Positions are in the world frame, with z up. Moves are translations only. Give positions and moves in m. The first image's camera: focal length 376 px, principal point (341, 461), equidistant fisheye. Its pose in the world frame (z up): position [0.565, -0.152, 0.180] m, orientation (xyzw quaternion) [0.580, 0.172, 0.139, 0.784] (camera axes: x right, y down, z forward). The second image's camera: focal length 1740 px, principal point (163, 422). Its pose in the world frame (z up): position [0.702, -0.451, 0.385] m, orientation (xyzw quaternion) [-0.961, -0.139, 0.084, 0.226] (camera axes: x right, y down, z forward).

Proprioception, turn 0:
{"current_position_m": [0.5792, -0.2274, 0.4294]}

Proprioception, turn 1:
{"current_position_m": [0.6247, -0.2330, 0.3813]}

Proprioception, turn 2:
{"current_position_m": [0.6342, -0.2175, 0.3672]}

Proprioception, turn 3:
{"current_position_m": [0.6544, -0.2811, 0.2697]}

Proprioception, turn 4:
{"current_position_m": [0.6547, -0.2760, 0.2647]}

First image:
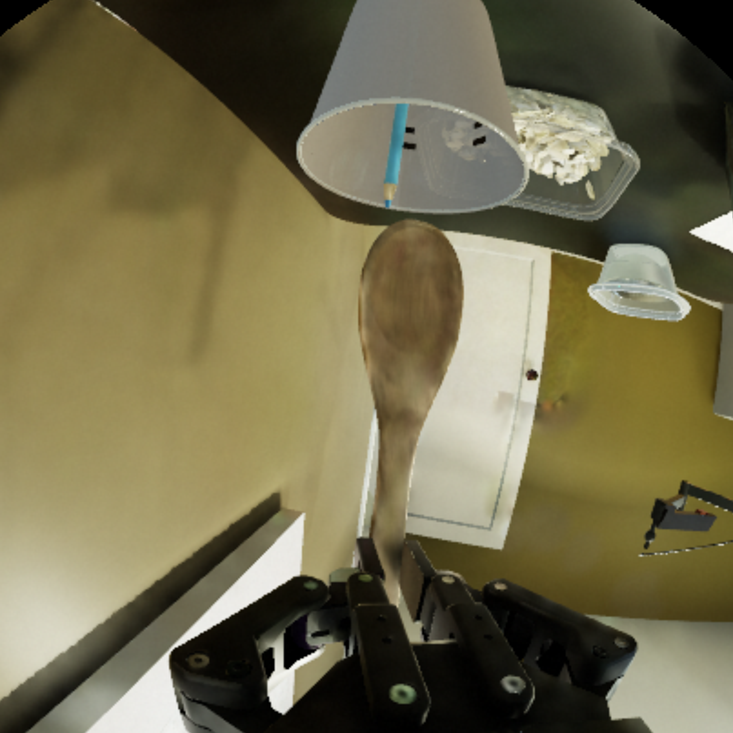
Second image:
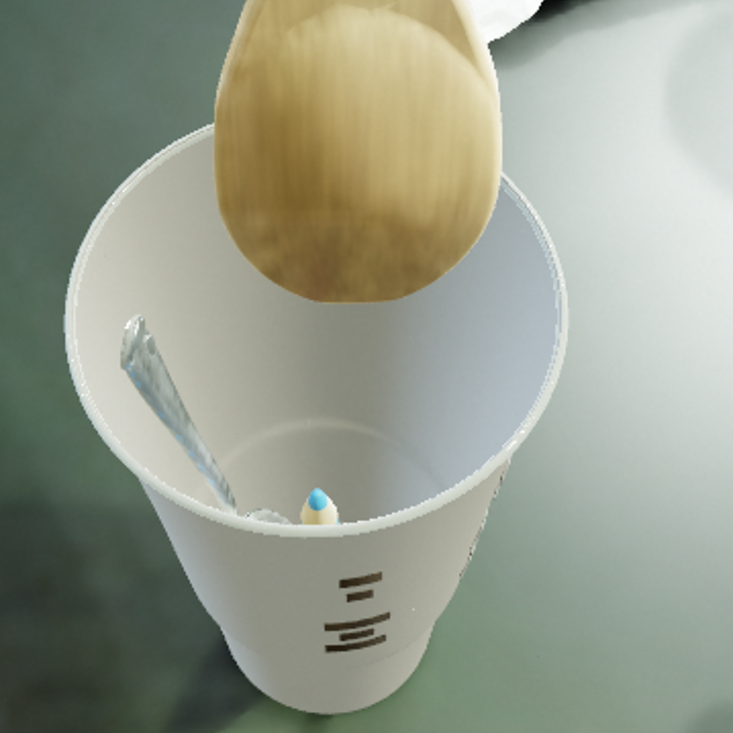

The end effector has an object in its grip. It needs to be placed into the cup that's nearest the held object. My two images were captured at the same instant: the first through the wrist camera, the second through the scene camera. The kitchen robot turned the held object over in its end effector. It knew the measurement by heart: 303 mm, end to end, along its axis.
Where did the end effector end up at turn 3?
[0.6544, -0.2811, 0.2697]
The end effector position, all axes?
[0.6547, -0.2760, 0.2647]
